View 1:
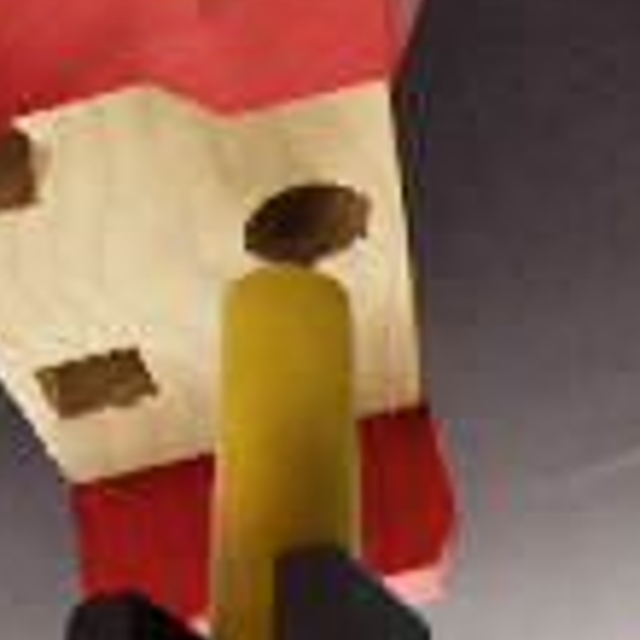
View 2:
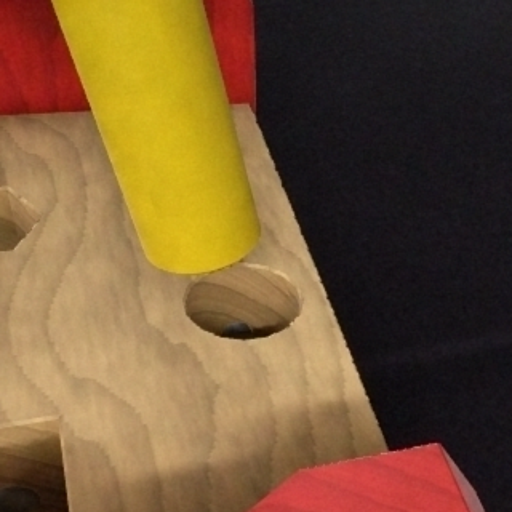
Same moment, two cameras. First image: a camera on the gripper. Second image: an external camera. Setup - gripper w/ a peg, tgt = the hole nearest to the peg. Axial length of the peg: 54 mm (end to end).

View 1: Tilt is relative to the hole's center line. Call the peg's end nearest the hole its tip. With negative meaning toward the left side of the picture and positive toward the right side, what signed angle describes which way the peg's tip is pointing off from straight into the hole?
+10°
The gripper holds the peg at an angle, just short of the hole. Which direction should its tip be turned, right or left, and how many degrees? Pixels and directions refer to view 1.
Left, 10 degrees
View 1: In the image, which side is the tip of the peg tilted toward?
Right
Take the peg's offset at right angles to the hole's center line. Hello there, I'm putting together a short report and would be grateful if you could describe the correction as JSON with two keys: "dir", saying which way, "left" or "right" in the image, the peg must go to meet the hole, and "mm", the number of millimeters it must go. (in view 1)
{"dir": "right", "mm": 4.8}
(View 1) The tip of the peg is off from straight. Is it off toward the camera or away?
away
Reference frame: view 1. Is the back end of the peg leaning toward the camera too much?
Yes
